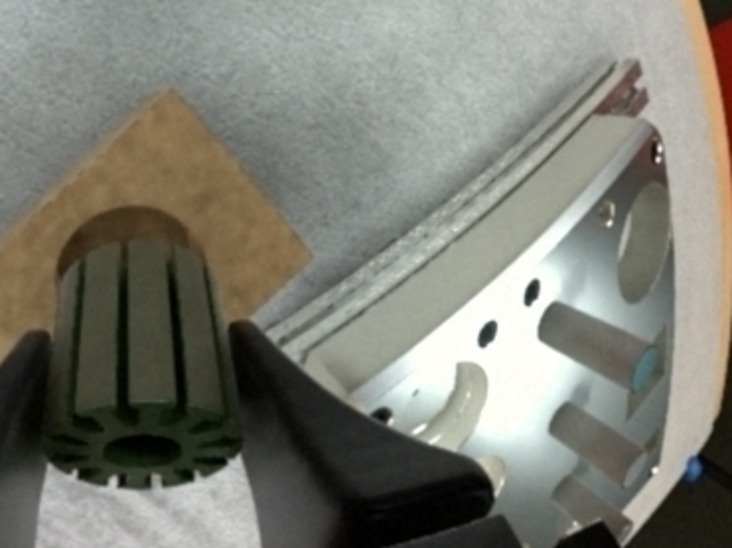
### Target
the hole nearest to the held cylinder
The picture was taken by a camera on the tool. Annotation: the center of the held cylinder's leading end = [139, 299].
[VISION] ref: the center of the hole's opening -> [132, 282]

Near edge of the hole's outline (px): [106, 210]
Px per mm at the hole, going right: 3.5
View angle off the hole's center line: 19 degrees
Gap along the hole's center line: 1.91 cm
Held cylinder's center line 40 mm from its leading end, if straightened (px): [166, 375]
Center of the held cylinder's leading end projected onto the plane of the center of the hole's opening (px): [130, 276]
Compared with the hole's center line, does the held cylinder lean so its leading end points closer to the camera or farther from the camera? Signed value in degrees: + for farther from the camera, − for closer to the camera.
-24
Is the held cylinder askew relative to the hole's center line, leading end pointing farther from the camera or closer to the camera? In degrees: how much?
Closer, 24 degrees
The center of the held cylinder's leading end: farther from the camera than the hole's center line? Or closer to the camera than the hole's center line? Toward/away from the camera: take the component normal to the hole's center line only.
Closer
